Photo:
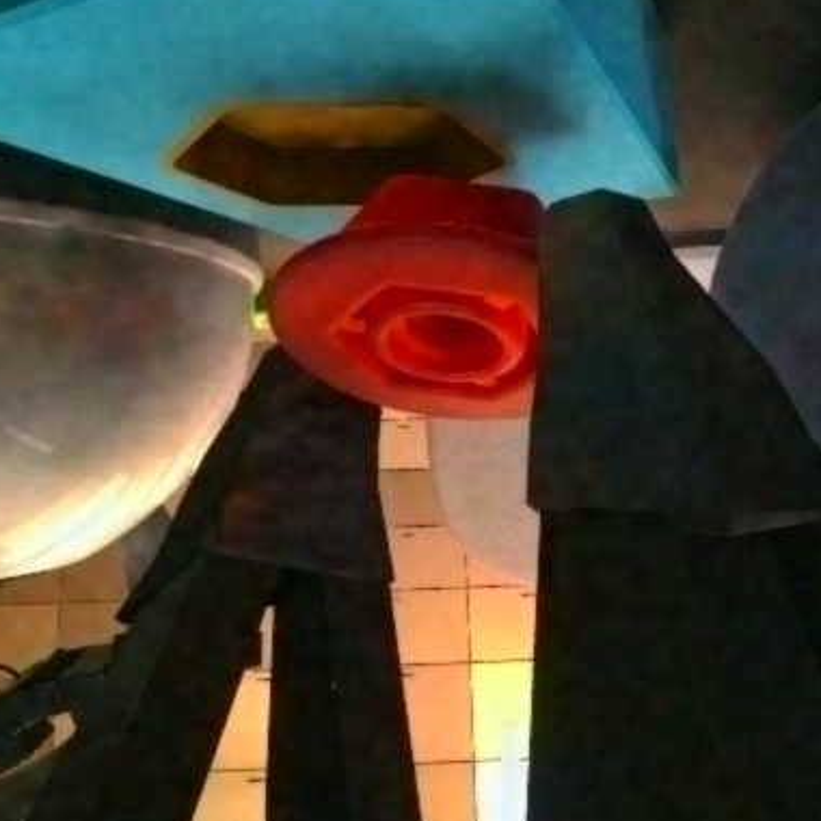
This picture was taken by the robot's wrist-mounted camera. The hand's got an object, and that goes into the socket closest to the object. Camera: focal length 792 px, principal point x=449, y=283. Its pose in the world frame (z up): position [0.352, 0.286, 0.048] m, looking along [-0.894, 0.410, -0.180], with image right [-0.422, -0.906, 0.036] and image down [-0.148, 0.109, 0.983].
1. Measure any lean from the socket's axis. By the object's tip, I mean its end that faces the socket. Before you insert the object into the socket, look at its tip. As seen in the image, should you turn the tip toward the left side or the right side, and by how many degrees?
The left side, 10 degrees
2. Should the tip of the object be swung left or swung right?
It should be swung left.
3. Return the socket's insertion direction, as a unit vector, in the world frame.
[0.00, 0.00, -1.00]
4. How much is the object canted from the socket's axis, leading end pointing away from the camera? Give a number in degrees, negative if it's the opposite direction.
23
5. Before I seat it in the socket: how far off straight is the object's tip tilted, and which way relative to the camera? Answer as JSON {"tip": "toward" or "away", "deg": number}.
{"tip": "away", "deg": 23}
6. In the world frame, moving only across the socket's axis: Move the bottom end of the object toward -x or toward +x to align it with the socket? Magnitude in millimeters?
+x, 12 mm
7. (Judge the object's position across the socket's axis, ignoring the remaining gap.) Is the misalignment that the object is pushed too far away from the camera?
Yes
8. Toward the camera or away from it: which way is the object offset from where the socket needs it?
Away
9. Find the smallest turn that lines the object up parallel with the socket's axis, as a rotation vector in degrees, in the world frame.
[-2, -25, 0]
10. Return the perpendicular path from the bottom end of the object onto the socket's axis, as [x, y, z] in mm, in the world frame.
[12.1, 7.1, 0.0]
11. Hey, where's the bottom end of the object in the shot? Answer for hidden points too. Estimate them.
x=456, y=251
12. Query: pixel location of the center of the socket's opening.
x=341, y=165
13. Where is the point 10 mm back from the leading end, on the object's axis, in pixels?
x=446, y=328
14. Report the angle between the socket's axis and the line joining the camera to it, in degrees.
71°
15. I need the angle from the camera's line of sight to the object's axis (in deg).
54°
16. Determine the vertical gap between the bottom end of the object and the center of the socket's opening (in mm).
8 mm
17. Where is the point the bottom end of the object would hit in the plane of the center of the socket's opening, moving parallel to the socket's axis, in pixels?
x=454, y=184
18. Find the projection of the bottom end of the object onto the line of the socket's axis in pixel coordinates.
x=342, y=237
